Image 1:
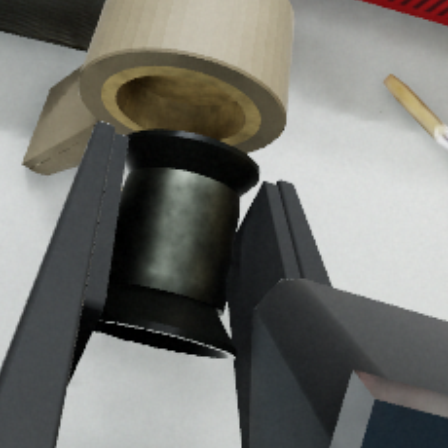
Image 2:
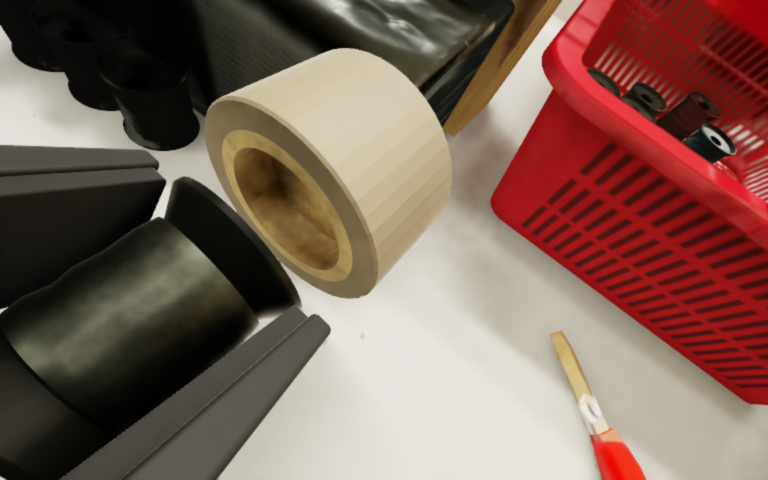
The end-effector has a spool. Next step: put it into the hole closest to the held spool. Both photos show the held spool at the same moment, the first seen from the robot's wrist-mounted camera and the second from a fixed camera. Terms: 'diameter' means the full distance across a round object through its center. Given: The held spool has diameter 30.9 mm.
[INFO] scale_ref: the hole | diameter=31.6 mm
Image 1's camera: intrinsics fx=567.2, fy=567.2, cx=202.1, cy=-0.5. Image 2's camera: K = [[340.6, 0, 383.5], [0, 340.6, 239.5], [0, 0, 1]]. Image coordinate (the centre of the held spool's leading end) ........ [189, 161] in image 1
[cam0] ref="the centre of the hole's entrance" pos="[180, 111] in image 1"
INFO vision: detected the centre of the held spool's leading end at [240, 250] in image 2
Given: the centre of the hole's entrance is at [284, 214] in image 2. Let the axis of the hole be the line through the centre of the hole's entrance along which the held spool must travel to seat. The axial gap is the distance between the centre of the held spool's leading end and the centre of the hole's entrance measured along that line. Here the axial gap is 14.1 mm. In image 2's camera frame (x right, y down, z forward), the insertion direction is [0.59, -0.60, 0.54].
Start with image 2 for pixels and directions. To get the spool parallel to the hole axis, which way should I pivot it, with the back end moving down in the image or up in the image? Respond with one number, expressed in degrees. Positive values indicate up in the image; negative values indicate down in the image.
1

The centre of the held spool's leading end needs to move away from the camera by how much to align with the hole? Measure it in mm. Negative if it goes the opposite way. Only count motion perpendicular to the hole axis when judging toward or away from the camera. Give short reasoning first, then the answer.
Image 2: leading end at [240, 250], hole at [284, 214]
Image 1: leading end at [189, 161], hole at [180, 111]
Let g be the gap along the axis, d the offset away from image 2's camera, and s the offset downward in image 2
s ≈ 0.6 mm
In image 2 it looks 10.2 mm out along the axis: 0.92 g + 0.4 d = 10.2
In image 1 it looks 4.2 mm across the axis (right is positive): -0.55 d + 0.84 s = 4.2
Solving: g = 14.0 mm, d = -6.7 mm
So: 6.7

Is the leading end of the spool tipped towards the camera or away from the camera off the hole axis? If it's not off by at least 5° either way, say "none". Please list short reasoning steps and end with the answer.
If it were straight, the spool would be seen about 75° from end-on
It's seen about 78° from end-on
Its back end leans 78 - 75 = 3° away from the camera, so its leading end points towards the camera
So: none
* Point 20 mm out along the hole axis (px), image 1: [162, 192]
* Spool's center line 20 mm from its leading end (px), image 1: [168, 258]
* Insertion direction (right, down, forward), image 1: [0.17, -0.77, 0.62]
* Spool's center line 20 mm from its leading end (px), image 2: [132, 333]
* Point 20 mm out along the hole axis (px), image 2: [204, 273]
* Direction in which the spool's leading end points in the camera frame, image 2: [0.61, -0.61, 0.50]
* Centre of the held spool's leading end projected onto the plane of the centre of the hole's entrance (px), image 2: [297, 208]
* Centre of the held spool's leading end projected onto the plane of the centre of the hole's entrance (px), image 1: [200, 104]

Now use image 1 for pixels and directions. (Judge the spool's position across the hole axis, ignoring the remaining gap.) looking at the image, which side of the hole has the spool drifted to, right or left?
right

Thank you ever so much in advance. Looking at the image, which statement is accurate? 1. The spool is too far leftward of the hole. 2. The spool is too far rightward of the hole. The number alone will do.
2
